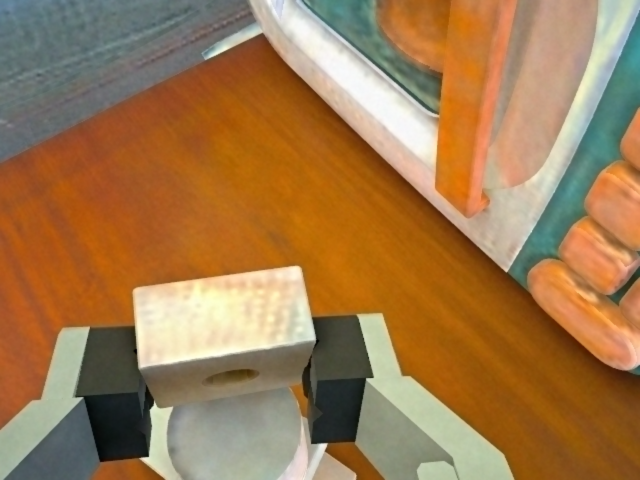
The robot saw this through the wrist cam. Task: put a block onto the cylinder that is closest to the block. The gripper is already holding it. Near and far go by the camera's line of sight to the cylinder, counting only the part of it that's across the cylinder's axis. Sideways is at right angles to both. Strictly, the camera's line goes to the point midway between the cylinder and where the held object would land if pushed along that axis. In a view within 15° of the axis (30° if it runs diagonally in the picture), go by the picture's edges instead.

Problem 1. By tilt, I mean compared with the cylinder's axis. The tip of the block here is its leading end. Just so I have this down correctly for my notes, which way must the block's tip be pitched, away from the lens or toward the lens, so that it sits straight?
Toward

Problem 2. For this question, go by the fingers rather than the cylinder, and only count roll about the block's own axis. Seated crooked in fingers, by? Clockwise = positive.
-6°

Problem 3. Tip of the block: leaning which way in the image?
Left

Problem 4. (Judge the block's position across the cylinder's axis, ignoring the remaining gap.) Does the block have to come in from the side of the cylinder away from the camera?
Yes

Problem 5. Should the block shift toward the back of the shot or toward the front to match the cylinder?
Toward the front
